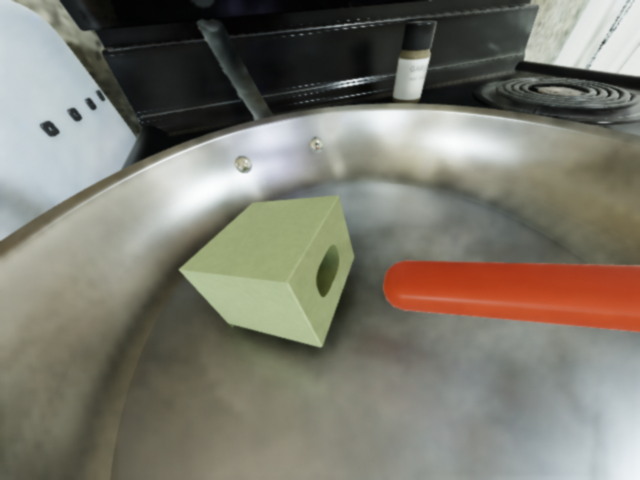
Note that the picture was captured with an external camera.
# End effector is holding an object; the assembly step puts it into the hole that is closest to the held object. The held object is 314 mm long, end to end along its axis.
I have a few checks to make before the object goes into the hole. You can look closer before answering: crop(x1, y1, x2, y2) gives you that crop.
crop(220, 110, 570, 460)
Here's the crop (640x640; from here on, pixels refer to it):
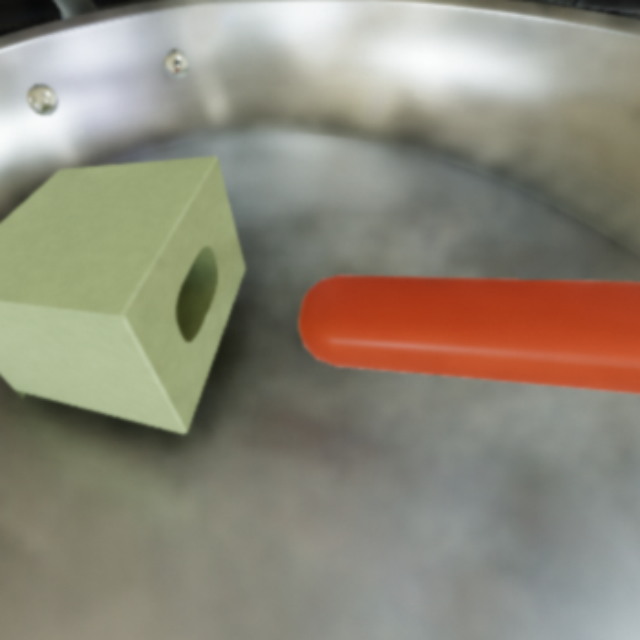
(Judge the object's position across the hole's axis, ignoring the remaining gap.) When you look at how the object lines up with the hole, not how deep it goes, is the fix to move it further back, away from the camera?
Yes
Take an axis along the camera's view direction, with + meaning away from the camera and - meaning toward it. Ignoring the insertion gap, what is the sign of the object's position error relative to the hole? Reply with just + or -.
-
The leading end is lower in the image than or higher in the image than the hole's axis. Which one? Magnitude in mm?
Lower, 2.8 mm
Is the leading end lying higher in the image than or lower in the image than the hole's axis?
Lower
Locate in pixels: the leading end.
(302, 315)
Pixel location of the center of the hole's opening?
(199, 291)
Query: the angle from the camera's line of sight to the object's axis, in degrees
78.3°
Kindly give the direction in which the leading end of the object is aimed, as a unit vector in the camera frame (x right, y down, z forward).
[-0.88, 0.03, 0.47]
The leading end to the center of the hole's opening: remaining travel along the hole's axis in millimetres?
20.6 mm
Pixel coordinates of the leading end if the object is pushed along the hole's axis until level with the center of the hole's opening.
(195, 305)
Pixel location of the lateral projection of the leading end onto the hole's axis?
(304, 300)
